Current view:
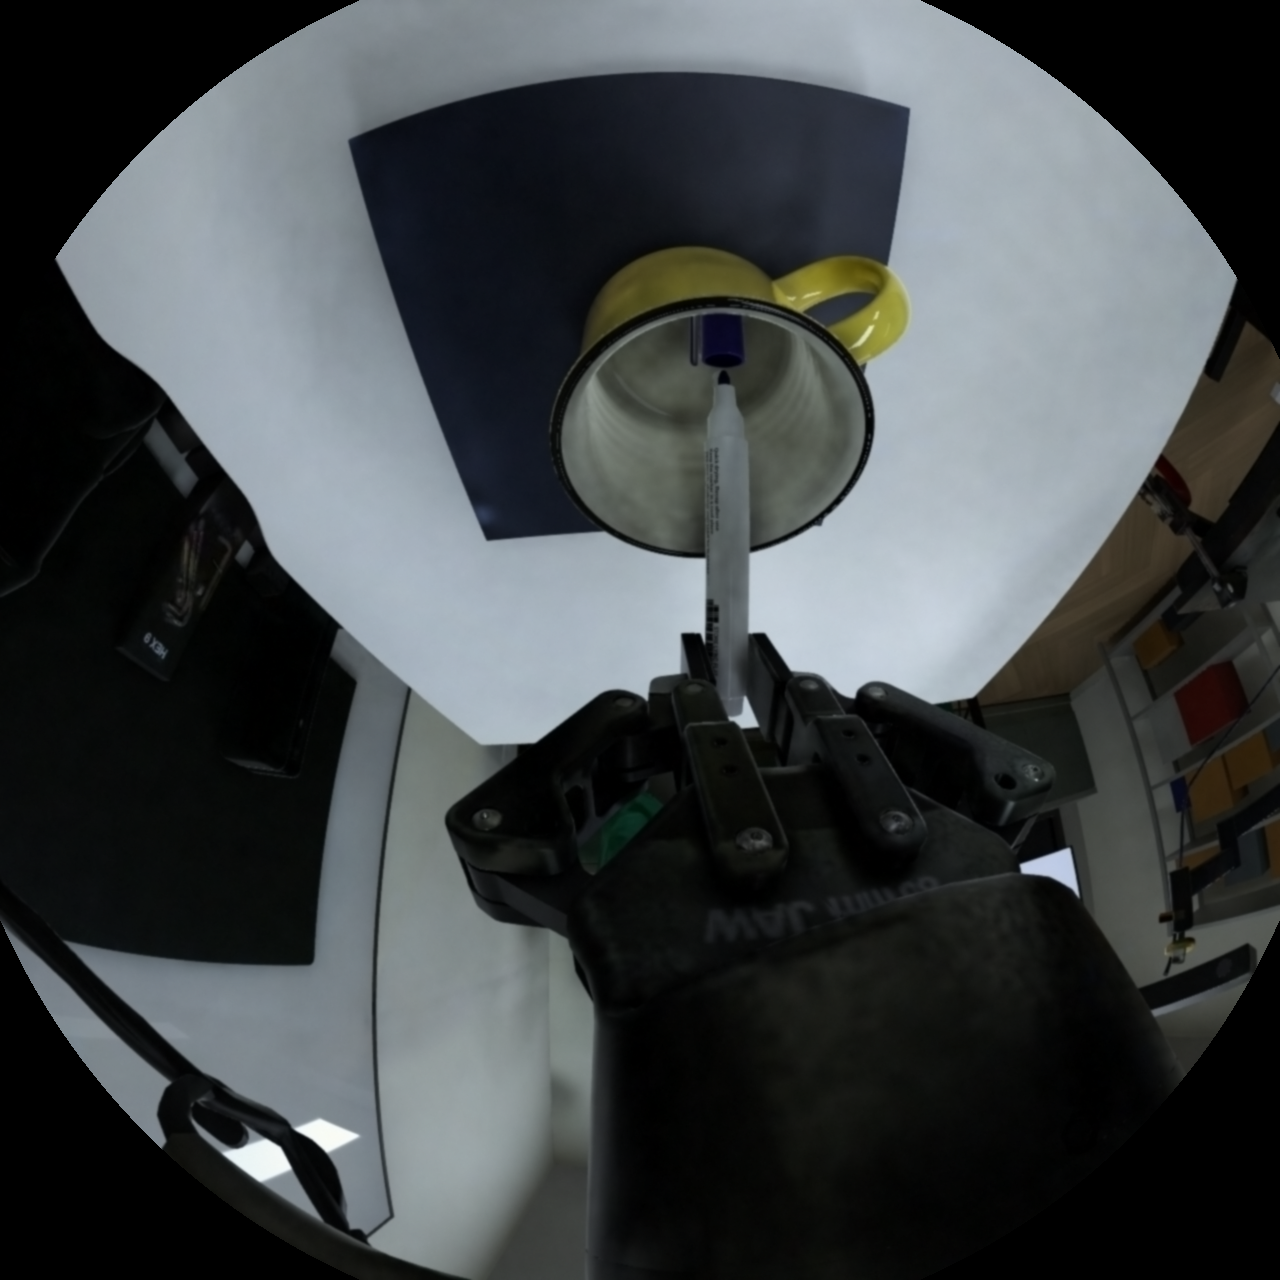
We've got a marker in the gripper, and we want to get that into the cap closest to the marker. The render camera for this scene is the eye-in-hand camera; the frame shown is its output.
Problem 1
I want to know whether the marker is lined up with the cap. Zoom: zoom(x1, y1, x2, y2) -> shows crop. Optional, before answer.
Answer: zoom(700, 330, 820, 450)
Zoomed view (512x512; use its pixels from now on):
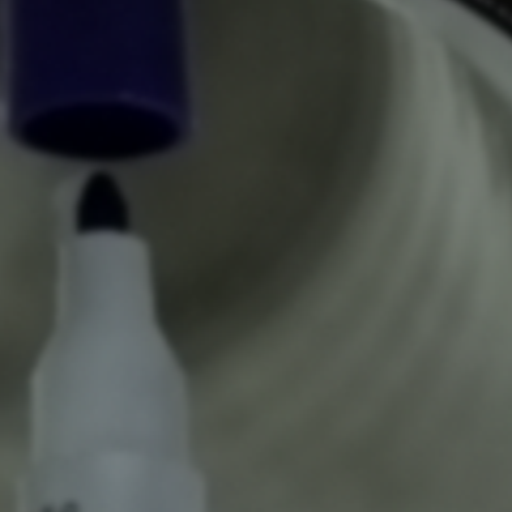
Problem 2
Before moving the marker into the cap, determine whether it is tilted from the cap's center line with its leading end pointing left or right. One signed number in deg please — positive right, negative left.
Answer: -1
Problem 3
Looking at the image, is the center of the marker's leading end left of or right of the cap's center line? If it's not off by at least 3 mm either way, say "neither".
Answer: neither
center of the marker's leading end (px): x=100, y=171
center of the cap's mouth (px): x=100, y=131
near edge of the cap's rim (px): x=99, y=101
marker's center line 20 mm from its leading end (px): x=108, y=384
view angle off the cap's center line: 67°
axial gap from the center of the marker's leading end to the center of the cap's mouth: 3 mm
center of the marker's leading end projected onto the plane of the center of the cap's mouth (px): x=99, y=139
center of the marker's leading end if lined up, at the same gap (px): x=101, y=163
